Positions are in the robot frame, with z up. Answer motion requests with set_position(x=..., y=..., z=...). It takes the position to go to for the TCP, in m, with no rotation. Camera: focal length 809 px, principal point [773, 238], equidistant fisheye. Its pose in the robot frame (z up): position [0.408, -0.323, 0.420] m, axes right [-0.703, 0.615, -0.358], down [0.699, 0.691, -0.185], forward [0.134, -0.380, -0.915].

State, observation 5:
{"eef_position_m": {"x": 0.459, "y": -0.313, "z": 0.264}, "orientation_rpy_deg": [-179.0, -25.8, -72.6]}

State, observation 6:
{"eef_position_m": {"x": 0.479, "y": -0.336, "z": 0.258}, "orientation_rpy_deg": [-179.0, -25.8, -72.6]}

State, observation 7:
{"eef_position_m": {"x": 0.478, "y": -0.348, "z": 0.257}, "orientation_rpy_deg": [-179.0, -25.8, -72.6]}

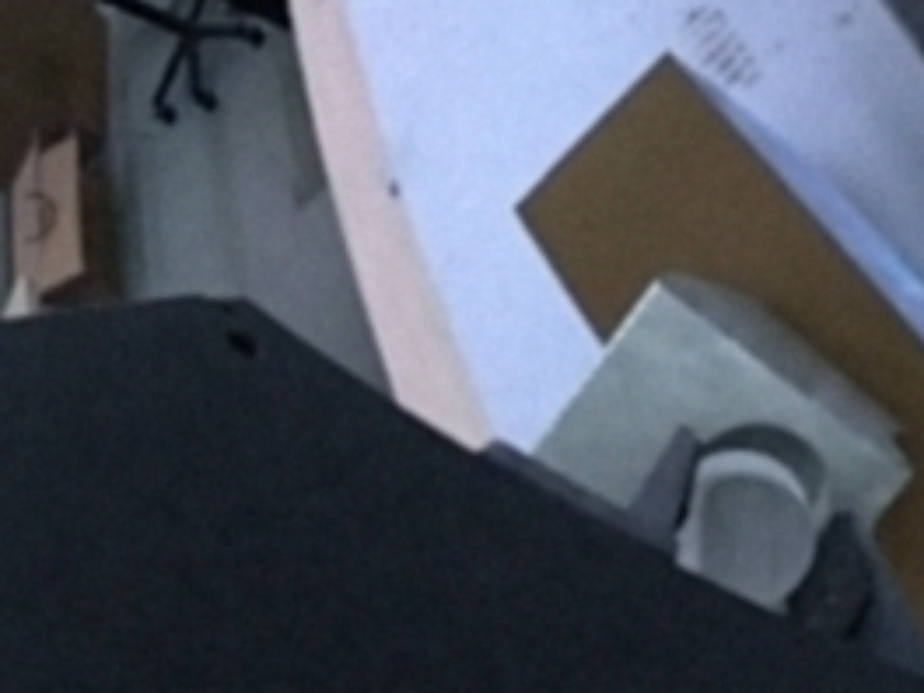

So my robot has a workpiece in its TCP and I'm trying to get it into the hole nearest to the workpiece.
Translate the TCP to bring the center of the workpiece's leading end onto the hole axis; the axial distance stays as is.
set_position(x=0.473, y=-0.347, z=0.256)
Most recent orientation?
[-179.0, -25.8, -72.6]
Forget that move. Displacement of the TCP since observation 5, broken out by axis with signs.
{"x": 0.019, "y": -0.035, "z": -0.007}
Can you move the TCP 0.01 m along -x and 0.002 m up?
set_position(x=0.468, y=-0.348, z=0.259)
